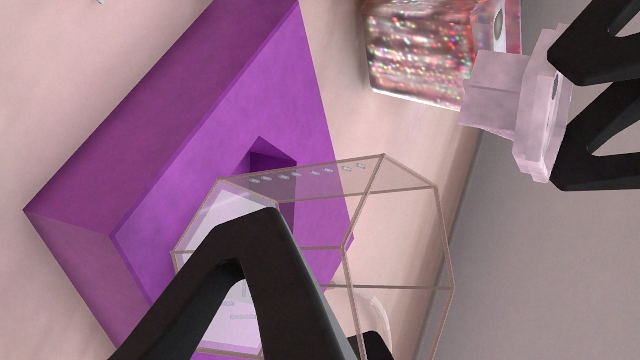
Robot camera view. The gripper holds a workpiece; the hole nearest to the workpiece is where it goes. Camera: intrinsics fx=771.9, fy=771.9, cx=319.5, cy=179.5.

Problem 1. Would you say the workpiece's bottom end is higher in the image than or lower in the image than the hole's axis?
lower
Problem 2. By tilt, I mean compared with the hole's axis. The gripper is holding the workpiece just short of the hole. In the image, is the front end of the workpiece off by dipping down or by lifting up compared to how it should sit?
down
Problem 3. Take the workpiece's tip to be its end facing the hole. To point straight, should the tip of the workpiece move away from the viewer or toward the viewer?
toward
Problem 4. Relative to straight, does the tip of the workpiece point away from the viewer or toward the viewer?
away
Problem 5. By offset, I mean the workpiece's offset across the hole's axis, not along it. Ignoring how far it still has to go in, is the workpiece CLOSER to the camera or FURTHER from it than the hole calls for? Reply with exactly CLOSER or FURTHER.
CLOSER
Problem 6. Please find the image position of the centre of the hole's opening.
(255, 223)
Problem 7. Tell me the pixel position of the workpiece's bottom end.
(236, 270)
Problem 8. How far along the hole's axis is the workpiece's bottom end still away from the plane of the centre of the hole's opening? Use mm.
7.1 mm
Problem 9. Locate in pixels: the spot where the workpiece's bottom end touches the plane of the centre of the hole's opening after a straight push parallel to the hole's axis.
(211, 263)
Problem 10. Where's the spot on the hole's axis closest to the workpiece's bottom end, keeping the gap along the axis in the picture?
(280, 229)
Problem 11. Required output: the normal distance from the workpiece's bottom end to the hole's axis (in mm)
19.6
